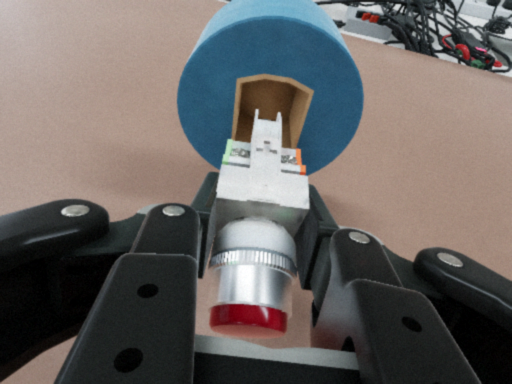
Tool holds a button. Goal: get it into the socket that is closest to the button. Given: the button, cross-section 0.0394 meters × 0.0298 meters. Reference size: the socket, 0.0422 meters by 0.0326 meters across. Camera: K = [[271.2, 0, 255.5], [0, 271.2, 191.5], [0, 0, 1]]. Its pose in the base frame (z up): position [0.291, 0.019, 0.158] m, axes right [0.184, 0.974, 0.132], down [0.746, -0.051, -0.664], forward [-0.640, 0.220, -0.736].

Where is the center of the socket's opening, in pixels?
[268, 120]
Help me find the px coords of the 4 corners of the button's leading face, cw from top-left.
[256, 107], [280, 111], [267, 163], [247, 160]
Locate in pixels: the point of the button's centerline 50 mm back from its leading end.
[255, 234]
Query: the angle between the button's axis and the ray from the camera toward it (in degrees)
43°
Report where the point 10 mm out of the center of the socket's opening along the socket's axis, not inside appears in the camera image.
[268, 132]
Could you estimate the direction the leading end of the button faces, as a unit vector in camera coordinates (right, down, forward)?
[0.07, -0.81, 0.59]
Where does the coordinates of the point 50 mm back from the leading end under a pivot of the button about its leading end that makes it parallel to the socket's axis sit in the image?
[259, 226]
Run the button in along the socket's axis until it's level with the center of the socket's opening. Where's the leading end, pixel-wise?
[263, 118]
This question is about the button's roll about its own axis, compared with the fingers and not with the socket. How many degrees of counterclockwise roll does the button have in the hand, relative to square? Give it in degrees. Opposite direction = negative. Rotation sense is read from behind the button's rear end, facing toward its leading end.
0
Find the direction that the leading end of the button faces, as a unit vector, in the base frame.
[-0.97, 0.24, 0.11]
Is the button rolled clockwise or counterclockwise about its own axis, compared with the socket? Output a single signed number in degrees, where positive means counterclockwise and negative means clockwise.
0
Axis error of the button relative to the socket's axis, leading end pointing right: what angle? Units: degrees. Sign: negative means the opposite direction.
2
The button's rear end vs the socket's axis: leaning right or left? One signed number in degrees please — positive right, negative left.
-2
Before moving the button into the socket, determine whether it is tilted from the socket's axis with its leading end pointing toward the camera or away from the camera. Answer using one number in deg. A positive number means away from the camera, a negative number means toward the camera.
-6
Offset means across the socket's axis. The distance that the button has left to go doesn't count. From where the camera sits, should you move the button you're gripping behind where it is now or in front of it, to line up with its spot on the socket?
Behind
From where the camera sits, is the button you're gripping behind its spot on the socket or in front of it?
In front
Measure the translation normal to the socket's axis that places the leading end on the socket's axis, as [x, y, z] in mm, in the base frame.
[0.6, 2.7, -0.6]
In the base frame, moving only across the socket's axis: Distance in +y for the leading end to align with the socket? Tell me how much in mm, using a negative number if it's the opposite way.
2.7
